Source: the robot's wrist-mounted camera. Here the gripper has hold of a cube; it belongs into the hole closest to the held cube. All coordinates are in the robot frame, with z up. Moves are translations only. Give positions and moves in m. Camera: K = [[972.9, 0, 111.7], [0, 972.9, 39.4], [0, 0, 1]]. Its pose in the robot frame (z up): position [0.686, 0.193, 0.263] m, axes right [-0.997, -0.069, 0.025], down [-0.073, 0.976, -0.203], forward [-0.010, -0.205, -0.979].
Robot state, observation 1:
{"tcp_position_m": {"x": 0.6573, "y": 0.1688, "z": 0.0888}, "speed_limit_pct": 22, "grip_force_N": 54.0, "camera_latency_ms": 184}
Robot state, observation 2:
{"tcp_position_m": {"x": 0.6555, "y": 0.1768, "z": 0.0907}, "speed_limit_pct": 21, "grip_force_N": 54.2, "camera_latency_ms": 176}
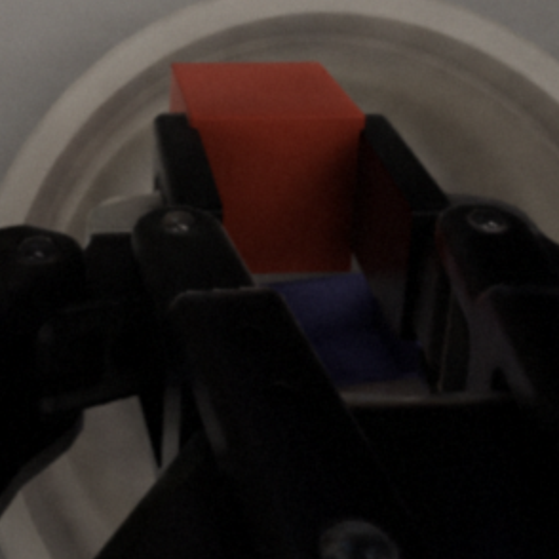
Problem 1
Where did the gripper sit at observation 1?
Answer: {"x": 0.6573, "y": 0.1688, "z": 0.0888}

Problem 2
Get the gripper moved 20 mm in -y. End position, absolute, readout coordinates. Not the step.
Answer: {"x": 0.6555, "y": 0.1568, "z": 0.0907}
